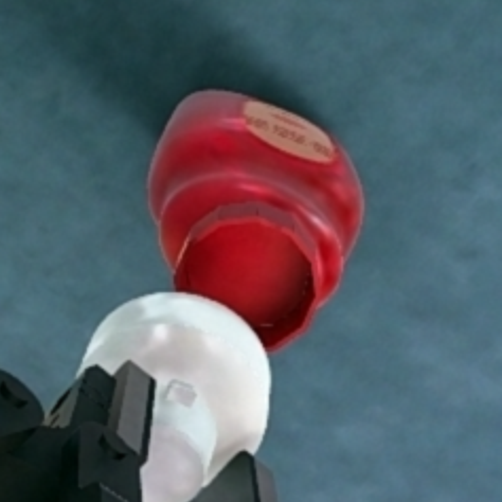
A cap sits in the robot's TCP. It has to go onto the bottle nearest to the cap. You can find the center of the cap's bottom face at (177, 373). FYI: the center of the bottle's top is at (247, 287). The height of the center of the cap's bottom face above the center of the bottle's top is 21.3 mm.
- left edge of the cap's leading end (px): (86, 358)
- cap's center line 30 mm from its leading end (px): (157, 457)
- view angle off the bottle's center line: 21 deg
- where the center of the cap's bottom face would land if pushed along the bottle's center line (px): (185, 335)

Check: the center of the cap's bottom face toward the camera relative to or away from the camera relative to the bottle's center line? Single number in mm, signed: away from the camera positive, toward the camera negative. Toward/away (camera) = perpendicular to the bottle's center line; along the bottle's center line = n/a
15

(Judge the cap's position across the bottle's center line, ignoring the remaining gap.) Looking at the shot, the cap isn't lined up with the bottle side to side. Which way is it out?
Left

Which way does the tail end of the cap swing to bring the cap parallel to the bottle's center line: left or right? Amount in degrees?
right, 1 deg

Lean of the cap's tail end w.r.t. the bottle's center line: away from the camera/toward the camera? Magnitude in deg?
away, 8 deg

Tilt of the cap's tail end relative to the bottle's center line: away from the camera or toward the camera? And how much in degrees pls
away, 8 deg
